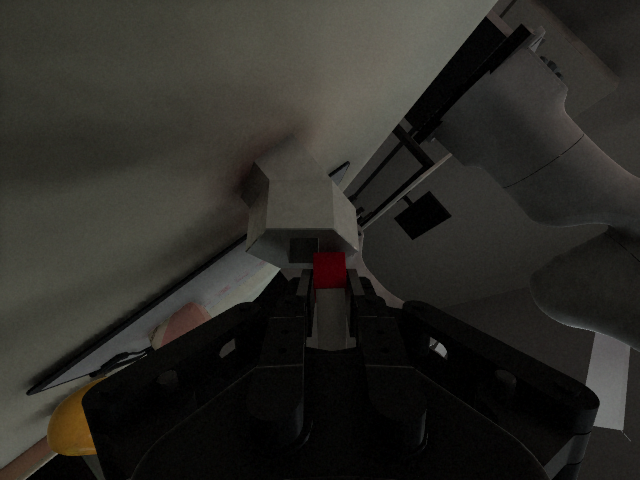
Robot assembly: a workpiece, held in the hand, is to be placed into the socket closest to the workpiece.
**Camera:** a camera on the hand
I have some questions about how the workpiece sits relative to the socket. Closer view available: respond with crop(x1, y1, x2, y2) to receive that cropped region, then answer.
crop(220, 190, 380, 350)
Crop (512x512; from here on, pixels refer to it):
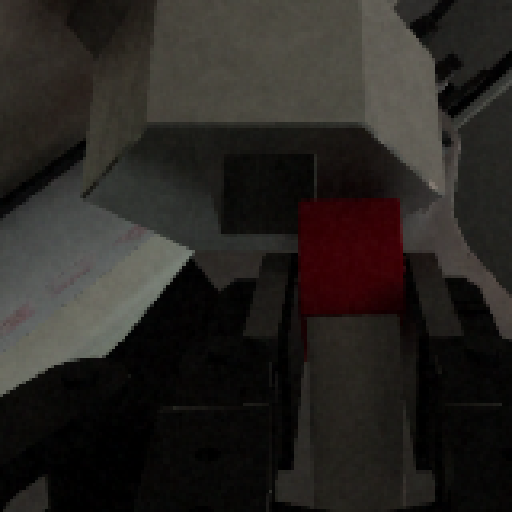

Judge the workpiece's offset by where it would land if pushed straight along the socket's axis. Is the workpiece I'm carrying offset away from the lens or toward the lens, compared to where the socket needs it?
It's offset away from the lens.

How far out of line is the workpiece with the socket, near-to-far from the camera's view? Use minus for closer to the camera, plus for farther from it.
+11.8 mm

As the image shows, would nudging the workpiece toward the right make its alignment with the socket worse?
Yes

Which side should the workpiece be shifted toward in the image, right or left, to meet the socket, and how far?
Left, 15.5 mm

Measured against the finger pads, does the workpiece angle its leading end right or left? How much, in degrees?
1° left
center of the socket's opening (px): (263, 198)
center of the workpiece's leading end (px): (346, 235)
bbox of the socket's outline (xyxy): [200, 153, 317, 234]
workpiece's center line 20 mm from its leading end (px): (350, 337)
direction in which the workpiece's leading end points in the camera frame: [-0.02, -0.90, 0.43]
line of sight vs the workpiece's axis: 69°
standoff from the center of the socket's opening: 0.0029 m
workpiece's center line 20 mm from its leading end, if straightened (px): (349, 337)
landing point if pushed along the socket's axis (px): (346, 221)
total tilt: 1°
